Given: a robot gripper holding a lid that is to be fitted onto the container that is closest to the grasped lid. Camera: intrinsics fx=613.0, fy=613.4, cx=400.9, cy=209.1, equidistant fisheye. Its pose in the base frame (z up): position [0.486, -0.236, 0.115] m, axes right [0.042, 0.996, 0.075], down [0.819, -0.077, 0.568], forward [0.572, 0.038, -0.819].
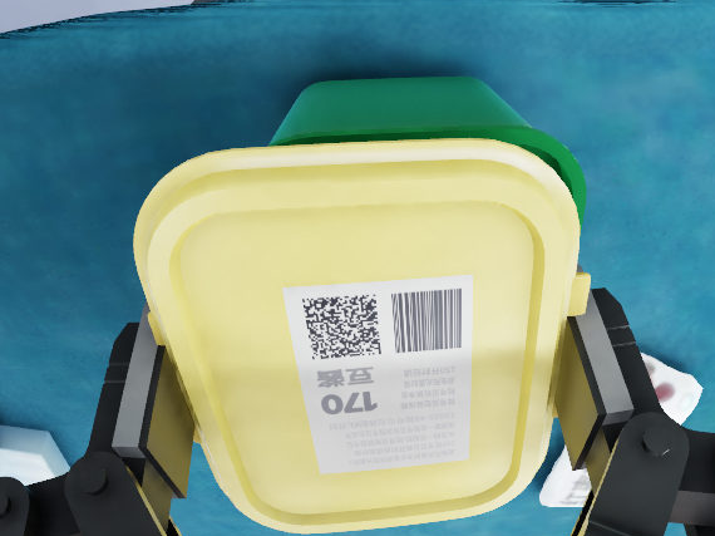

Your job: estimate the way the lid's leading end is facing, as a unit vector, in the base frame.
[0.13, 0.00, -0.99]
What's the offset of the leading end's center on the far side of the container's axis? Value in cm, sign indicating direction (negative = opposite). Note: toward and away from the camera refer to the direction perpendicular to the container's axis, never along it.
-0.7
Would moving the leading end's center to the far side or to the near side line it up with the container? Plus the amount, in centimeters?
0.7 cm to the far side
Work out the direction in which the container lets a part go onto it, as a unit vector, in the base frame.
[0.00, 0.00, -1.00]
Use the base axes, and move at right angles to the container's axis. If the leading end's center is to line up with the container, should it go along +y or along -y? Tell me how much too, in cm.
1.1 cm +y
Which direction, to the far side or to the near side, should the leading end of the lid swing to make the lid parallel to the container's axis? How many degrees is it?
7.3° to the near side
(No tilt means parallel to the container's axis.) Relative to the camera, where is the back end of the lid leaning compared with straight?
Toward the camera
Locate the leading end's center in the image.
(372, 379)
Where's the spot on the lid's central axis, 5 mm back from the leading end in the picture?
(373, 397)
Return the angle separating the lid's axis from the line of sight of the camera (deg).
43.2
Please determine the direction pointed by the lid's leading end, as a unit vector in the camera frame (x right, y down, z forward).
[-0.07, -0.46, 0.89]
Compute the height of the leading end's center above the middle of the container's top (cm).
2.4
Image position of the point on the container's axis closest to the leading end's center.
(426, 394)
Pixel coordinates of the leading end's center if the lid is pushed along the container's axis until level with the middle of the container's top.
(367, 297)
